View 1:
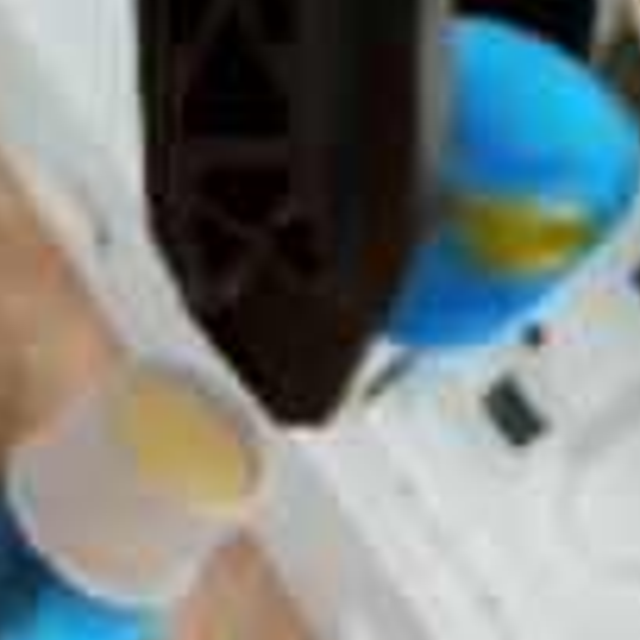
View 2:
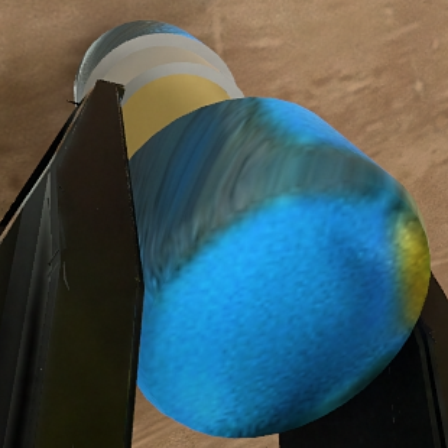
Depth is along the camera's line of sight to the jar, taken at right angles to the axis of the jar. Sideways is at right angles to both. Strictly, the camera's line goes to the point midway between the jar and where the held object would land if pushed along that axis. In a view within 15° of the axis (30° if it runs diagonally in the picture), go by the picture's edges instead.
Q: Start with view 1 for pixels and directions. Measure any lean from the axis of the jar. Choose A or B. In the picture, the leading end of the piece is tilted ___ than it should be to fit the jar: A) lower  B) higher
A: A

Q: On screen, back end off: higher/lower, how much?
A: Higher, 5°

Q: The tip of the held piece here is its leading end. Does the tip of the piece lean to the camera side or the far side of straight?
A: It leans to the far side, by 7°.
